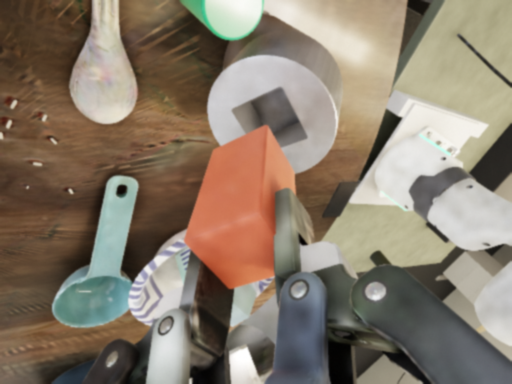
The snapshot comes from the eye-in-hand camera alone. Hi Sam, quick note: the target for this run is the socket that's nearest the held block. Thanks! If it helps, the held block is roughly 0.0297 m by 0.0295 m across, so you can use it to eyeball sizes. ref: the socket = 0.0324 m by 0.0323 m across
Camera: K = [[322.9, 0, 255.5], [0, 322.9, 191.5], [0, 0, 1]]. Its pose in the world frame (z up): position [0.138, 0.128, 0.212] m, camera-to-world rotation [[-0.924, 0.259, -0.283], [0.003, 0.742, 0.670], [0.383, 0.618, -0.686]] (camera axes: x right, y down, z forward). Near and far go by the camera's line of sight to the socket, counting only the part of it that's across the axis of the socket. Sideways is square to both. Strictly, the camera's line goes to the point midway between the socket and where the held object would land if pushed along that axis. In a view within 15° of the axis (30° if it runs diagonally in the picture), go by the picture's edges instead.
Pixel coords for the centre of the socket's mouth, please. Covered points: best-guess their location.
(269, 123)

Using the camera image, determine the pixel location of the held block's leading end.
(254, 160)

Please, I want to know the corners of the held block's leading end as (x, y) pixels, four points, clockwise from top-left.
(212, 149), (267, 123), (295, 172), (243, 193)

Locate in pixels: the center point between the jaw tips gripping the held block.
(253, 220)

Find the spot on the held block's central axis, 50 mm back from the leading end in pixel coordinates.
(244, 236)

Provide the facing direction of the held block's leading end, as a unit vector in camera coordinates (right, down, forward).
[0.07, -0.62, 0.78]

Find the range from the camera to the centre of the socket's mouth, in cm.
18.0 cm

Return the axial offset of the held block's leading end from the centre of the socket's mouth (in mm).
31.7 mm

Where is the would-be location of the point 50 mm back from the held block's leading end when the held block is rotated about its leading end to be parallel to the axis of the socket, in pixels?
(218, 239)

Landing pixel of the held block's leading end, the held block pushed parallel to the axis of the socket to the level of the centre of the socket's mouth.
(269, 127)

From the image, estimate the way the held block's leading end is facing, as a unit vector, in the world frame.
[-0.44, 0.07, -0.89]

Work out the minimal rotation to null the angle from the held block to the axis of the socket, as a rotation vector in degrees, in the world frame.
[-3, 11, 2]

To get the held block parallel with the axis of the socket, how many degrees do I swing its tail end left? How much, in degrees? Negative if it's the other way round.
9

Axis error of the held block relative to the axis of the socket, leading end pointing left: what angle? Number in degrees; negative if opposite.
9

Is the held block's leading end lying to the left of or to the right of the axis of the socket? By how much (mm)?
Right, 1.0 mm

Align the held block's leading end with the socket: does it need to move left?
Yes

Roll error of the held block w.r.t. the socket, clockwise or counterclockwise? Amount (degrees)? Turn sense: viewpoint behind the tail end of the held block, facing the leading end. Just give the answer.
Clockwise, 1°

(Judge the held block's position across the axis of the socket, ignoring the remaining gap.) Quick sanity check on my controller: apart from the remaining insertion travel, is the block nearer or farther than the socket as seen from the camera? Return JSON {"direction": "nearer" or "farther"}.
{"direction": "farther"}

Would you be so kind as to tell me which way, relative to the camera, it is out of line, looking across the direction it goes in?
Away from the camera

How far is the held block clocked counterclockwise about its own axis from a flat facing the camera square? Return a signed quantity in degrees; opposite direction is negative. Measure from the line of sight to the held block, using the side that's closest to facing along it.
35

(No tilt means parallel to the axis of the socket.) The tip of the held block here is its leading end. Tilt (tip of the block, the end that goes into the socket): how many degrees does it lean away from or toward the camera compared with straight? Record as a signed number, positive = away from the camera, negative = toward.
8°

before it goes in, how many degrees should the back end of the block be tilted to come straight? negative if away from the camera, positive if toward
-8°
